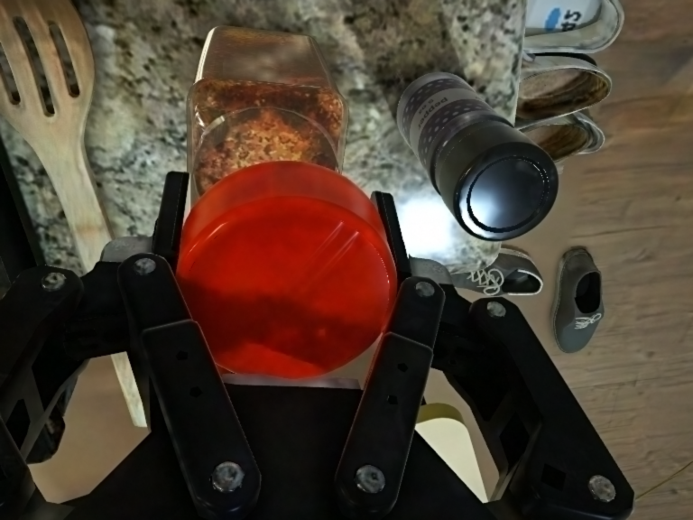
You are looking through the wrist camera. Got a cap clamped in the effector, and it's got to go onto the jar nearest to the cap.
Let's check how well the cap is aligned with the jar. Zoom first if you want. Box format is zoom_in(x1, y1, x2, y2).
zoom_in(40, 70, 410, 440)
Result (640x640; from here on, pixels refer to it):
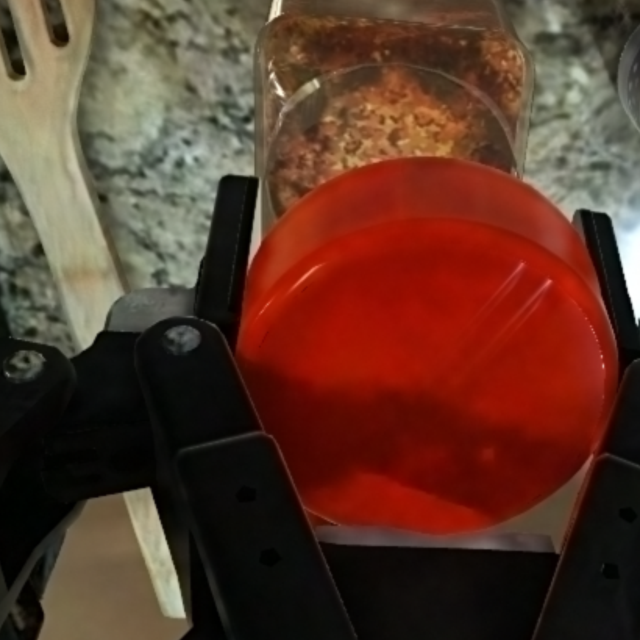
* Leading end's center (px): (424, 320)
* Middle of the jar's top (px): (395, 235)
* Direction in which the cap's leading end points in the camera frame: [-0.13, -0.53, 0.84]
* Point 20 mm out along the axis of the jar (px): (397, 287)
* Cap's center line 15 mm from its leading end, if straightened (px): (428, 371)
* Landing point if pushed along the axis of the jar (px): (417, 235)
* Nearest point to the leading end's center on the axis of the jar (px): (398, 321)
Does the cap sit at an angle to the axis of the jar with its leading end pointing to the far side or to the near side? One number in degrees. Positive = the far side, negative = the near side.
-1
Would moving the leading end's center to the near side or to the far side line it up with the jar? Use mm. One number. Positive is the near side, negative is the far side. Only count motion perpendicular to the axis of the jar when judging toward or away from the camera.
0.0
